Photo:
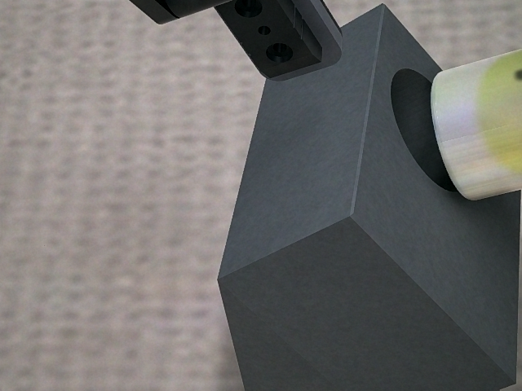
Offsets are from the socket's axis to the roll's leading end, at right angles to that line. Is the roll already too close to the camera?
No
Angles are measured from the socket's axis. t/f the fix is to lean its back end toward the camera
true
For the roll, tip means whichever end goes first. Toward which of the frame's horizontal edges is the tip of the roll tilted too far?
Toward the top edge
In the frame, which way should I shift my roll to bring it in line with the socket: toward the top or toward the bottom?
top
